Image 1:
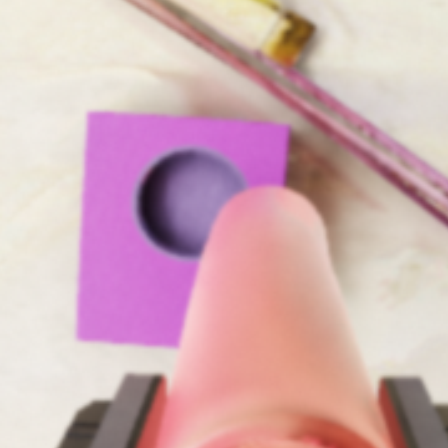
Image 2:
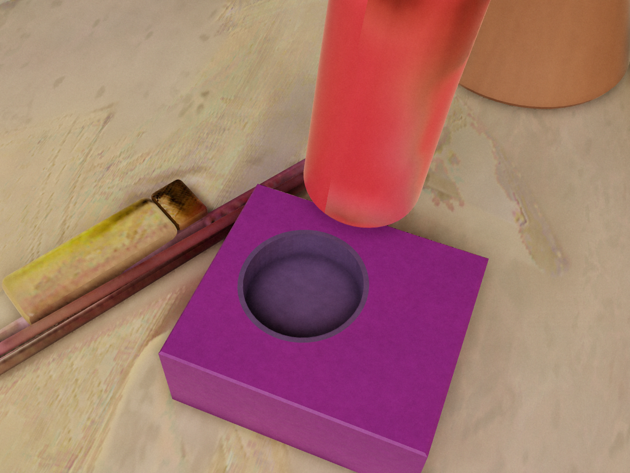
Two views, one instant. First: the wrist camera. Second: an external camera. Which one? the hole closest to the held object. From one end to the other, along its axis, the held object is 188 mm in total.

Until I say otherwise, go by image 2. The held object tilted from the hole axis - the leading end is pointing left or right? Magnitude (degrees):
left, 5 degrees
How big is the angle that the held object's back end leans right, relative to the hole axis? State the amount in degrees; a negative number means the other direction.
5
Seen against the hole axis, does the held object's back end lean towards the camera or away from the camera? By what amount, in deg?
towards, 1 degree
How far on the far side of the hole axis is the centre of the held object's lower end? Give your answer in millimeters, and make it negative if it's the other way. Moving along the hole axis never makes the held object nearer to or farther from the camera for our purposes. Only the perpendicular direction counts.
24.0
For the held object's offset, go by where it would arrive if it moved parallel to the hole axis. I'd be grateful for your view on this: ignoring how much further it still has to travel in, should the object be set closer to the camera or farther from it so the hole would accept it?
closer
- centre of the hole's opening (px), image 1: (191, 204)
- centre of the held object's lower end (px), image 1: (268, 240)
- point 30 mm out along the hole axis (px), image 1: (184, 211)
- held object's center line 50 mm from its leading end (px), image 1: (271, 277)
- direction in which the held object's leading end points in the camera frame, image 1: [0.00, -0.30, 0.95]
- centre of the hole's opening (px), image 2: (303, 283)
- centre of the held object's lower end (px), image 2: (362, 180)
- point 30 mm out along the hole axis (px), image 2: (305, 225)
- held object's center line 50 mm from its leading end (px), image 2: (394, 56)
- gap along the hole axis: 23.5 mm
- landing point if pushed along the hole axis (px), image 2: (356, 226)
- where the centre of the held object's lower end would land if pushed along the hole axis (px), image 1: (267, 232)
